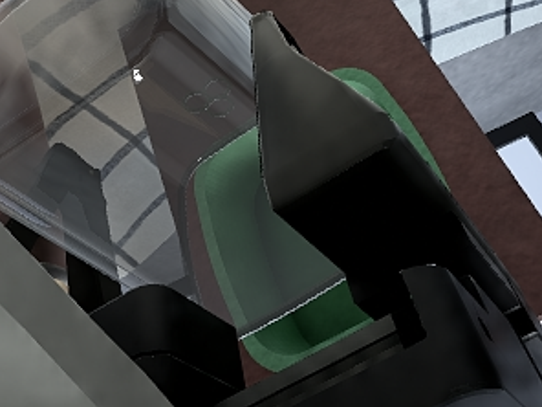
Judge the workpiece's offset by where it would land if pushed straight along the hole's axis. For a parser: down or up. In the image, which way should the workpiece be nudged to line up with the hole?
up
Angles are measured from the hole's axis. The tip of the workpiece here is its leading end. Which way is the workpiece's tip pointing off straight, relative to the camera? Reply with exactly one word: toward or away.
toward
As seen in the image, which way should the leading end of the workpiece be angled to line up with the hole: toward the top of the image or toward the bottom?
top
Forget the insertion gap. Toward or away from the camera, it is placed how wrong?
Too far away from the camera
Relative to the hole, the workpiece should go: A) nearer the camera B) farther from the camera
A
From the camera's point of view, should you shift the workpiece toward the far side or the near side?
The near side
